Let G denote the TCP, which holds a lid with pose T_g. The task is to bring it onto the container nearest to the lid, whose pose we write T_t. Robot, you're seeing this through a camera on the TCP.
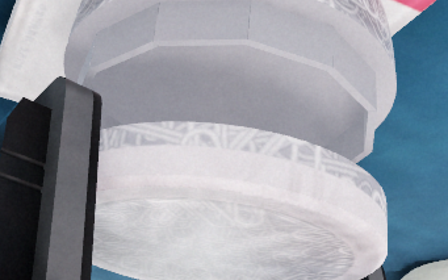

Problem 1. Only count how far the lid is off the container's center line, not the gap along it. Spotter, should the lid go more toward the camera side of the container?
Yes

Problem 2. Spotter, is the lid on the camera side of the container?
No

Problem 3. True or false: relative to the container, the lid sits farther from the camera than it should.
True

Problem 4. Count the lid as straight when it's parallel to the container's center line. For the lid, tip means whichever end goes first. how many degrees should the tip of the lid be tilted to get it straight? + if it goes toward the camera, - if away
-3°
